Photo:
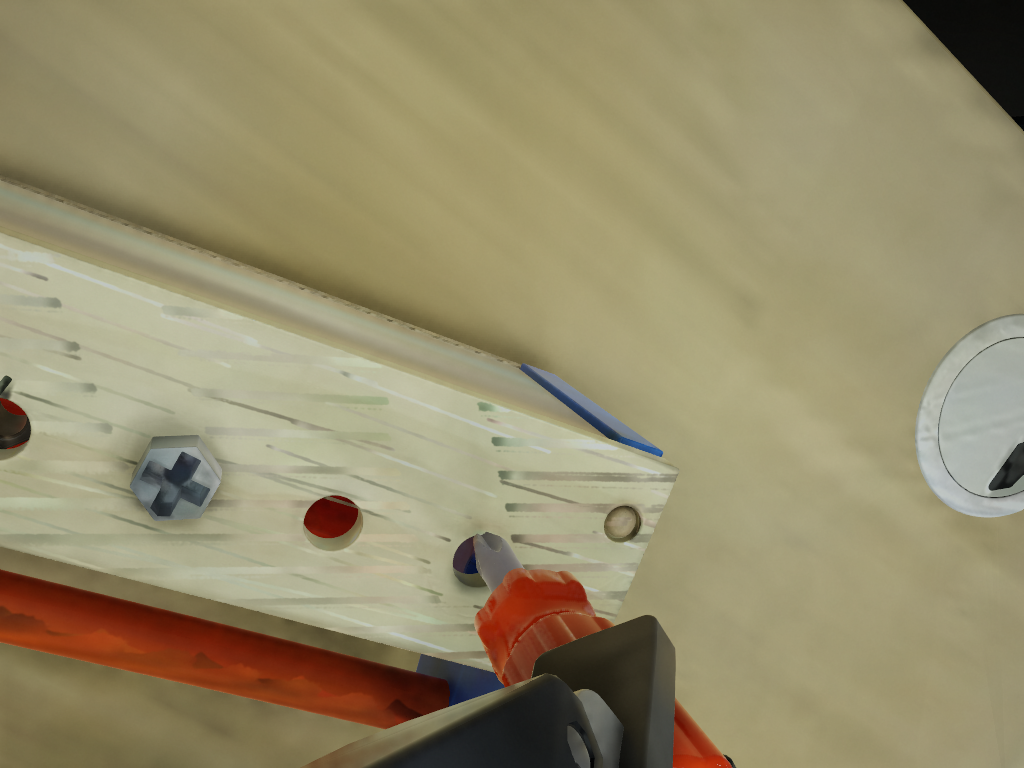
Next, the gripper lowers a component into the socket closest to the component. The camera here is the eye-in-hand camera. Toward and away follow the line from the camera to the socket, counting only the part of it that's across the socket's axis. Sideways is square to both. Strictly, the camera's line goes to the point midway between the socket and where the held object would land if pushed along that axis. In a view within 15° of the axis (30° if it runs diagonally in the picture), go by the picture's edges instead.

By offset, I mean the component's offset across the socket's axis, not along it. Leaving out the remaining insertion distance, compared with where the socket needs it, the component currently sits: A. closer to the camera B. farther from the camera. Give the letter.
A
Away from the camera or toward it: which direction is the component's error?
Toward the camera.
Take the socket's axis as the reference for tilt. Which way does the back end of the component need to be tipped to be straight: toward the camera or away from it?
The back end needs to be tipped away from the camera.
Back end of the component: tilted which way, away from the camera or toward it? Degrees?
Toward the camera, 4°
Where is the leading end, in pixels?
(482, 540)
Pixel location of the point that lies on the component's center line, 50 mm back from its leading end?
(528, 612)
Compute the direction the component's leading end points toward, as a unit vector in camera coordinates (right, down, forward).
[-0.22, -0.16, 0.96]
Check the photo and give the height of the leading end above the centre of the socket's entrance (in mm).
2.8 mm
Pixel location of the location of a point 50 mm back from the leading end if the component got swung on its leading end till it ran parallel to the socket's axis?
(537, 626)
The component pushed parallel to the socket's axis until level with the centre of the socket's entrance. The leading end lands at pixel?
(479, 536)
